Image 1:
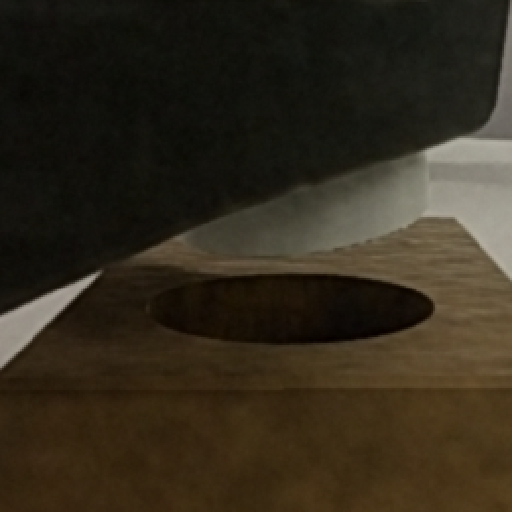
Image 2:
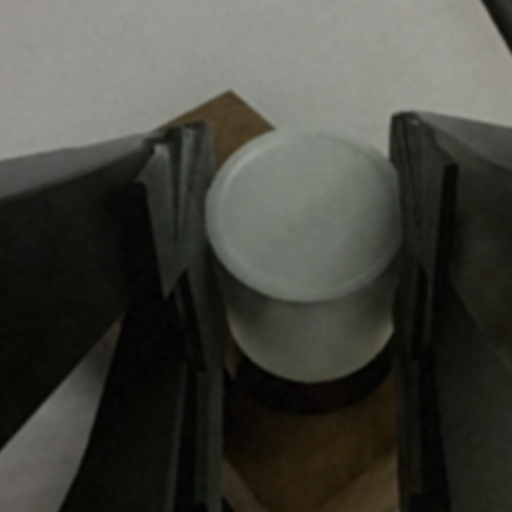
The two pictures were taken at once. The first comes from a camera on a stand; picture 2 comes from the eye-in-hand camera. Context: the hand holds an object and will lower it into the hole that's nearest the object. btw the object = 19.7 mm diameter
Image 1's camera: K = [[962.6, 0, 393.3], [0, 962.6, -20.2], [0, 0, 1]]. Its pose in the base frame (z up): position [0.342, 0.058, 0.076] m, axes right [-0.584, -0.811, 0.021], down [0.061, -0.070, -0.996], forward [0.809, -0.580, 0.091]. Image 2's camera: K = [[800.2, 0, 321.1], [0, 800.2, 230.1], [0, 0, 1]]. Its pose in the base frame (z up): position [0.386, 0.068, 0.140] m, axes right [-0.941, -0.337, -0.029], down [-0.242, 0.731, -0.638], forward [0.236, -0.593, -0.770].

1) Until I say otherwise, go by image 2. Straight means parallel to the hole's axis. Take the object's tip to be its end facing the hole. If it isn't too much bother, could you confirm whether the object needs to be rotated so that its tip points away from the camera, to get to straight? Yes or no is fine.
No
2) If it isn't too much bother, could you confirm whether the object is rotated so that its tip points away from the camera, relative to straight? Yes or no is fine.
Yes
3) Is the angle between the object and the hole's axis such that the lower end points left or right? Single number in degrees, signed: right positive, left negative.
-0.1
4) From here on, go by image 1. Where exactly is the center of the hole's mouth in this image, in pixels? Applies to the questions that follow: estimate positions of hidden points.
(292, 303)
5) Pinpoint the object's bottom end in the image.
(302, 211)
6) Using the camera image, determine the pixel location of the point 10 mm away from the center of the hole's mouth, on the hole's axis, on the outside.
(296, 169)
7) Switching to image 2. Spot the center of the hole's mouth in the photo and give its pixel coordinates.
(310, 333)
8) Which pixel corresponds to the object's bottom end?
(312, 299)
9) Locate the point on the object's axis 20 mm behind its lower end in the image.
(307, 212)
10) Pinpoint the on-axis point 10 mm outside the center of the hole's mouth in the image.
(306, 285)
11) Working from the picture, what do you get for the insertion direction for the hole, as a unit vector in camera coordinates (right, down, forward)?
[0.03, 0.64, 0.77]
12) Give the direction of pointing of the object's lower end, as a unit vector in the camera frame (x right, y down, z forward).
[0.01, 0.47, 0.88]
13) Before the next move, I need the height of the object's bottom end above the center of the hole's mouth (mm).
6.9 mm
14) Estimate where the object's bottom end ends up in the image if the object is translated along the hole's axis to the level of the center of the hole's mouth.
(314, 331)
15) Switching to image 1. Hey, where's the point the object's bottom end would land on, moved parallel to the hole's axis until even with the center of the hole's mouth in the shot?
(299, 303)
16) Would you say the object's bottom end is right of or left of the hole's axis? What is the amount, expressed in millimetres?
Right, 0.5 mm
